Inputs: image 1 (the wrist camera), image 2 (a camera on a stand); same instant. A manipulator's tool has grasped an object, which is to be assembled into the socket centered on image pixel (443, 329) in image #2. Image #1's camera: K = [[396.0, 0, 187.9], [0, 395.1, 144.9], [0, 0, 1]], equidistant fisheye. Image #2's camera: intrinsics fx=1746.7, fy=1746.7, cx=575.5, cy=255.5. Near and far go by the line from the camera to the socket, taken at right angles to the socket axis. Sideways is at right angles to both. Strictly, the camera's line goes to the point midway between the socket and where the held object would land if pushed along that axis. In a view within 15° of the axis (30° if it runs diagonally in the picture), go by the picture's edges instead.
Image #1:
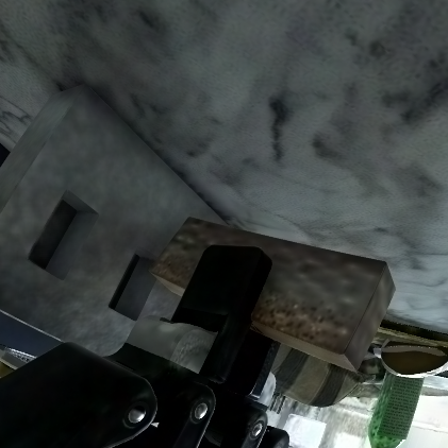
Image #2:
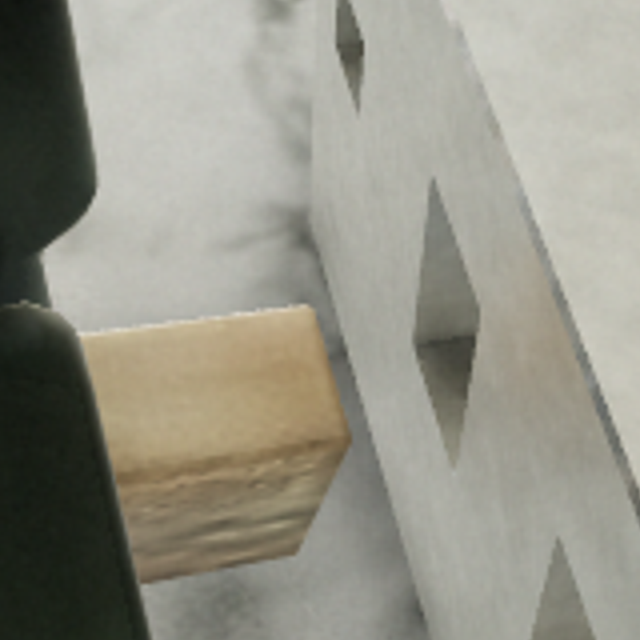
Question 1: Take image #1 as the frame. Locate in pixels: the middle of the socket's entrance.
(137, 283)
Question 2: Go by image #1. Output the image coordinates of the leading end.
(179, 253)
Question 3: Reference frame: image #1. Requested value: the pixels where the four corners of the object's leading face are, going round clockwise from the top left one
(188, 215), (208, 238), (170, 291), (146, 269)
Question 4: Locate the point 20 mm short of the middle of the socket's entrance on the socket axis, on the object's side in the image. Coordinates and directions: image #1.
(175, 295)
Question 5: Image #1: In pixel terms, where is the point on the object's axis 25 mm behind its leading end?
(228, 271)
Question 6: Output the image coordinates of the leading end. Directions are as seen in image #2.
(307, 433)
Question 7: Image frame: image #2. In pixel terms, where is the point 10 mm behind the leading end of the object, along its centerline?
(202, 450)
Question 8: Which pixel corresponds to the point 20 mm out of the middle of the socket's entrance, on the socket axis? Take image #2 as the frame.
(217, 369)
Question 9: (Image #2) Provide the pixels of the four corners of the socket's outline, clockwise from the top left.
(431, 169), (481, 311), (454, 478), (412, 343)
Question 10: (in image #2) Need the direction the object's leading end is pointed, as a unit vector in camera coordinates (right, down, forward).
[0.89, -0.11, 0.44]
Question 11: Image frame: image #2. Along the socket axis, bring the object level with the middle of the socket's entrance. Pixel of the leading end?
(426, 411)
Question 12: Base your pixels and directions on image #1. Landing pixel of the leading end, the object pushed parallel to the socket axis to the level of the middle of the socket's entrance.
(157, 249)
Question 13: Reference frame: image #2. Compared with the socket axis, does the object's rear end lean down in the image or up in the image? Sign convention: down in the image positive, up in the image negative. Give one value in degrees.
-1.8
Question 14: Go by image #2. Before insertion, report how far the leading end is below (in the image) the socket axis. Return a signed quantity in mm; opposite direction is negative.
7
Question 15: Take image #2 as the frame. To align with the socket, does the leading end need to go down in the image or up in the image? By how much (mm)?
up, 7 mm
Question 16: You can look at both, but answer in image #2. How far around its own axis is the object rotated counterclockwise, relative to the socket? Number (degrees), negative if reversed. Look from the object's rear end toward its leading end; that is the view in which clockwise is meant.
-7.5
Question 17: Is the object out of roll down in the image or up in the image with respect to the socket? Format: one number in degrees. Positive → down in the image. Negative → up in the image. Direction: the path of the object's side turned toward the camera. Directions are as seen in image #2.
7.5
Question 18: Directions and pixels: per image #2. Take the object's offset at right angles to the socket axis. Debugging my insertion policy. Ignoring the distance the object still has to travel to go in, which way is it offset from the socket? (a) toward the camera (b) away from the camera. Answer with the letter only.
b
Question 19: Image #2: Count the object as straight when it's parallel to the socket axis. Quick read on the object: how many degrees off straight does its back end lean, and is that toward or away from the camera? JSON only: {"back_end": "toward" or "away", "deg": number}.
{"back_end": "toward", "deg": 9.0}
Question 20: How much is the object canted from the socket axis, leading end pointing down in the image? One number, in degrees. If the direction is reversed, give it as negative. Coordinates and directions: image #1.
-7.3
